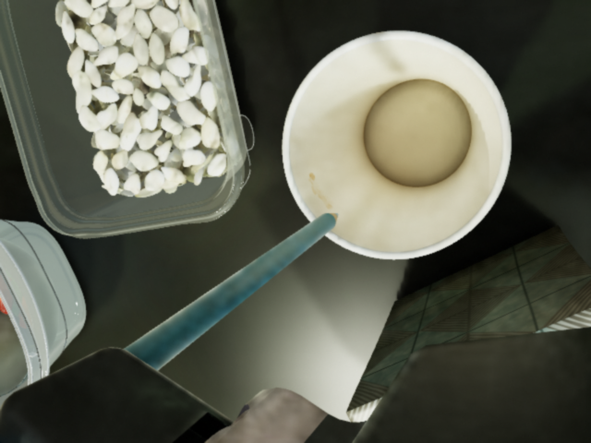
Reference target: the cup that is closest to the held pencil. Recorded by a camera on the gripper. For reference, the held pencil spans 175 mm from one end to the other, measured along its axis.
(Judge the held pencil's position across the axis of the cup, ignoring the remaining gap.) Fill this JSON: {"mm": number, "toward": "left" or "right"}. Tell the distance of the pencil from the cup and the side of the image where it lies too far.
{"mm": 20.0, "toward": "left"}
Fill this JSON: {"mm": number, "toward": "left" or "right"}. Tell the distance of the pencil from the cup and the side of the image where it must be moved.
{"mm": 20.0, "toward": "right"}
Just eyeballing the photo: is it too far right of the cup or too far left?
It's too far left.
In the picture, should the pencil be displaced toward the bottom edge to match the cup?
No
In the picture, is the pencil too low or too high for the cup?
It's too low in the picture.
